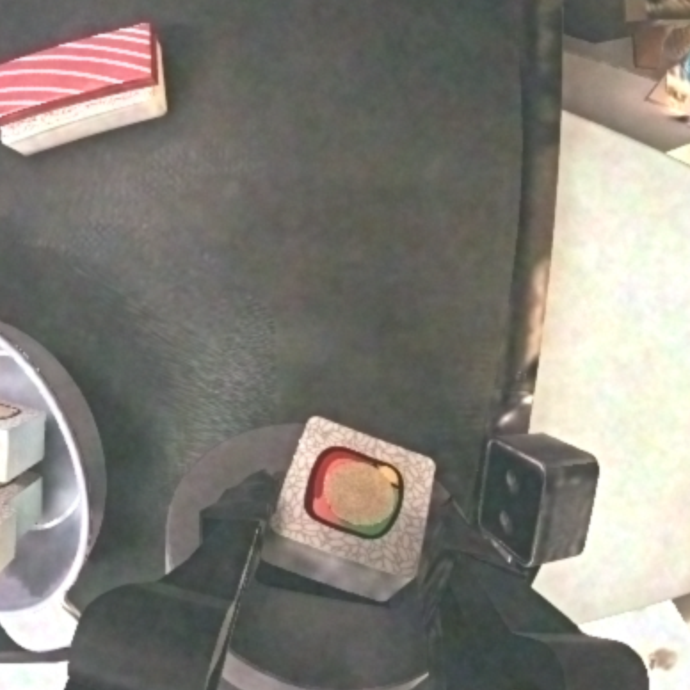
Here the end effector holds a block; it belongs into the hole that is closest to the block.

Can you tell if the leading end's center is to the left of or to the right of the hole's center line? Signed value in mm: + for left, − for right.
-0.2
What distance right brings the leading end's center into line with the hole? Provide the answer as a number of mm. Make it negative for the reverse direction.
-0.2
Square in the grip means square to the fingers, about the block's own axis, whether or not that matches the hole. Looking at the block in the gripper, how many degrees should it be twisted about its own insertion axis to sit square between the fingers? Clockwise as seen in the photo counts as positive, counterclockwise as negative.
-8.2°
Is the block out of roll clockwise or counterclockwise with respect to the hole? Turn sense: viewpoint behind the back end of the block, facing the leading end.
clockwise
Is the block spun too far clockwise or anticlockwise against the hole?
clockwise
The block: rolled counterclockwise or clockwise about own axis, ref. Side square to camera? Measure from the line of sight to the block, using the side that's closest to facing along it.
counterclockwise
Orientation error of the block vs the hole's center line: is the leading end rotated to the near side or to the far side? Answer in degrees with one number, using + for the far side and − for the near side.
10.7
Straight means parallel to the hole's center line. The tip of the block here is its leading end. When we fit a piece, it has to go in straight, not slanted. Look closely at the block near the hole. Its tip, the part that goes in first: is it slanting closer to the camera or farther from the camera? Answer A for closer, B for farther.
B
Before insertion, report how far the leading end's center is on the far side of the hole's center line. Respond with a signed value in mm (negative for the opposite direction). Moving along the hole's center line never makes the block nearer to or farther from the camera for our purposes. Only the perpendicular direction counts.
0.3
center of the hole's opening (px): [333, 536]
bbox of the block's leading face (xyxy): [255, 452, 411, 604]
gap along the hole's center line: 5.6 mm
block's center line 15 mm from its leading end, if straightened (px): [353, 494]
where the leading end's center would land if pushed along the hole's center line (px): [334, 536]
